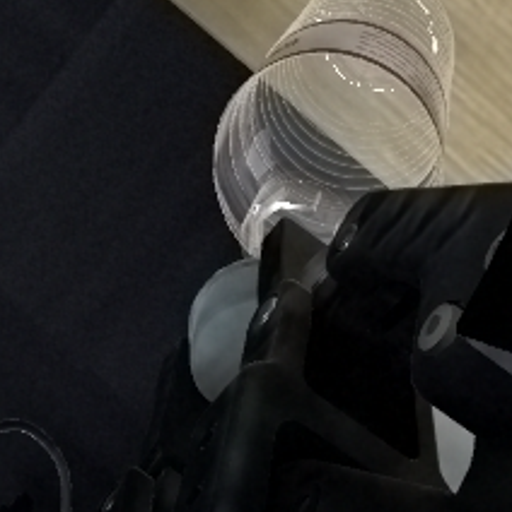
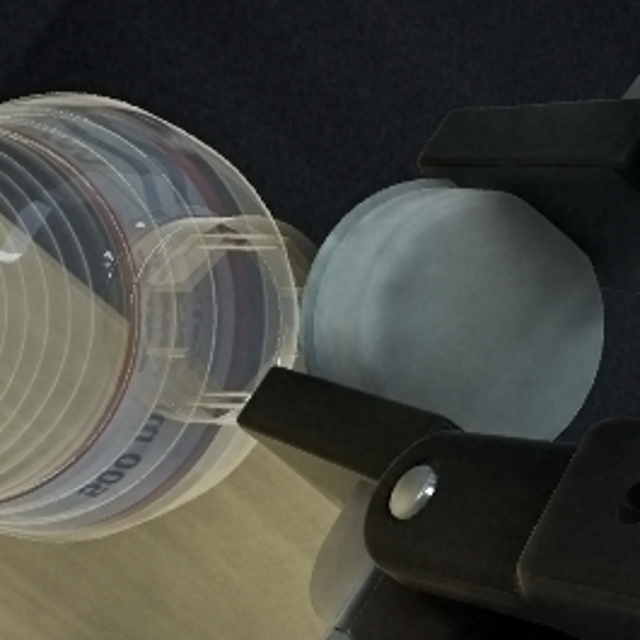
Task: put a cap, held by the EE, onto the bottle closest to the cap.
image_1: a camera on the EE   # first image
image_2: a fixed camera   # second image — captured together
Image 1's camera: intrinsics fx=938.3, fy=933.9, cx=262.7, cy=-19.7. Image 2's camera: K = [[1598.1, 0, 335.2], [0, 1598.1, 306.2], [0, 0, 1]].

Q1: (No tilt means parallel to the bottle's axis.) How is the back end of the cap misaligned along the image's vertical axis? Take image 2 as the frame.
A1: Tilted down

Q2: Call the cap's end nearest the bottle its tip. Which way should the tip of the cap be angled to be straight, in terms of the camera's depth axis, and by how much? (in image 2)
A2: Toward the camera, 12.0°

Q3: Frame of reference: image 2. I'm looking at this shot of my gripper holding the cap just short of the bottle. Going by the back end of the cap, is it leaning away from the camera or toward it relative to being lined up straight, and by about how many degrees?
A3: Toward the camera, 12.0°

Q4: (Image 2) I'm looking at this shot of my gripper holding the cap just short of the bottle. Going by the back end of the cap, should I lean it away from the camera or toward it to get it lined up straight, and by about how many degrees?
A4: Away from the camera, 12.0°
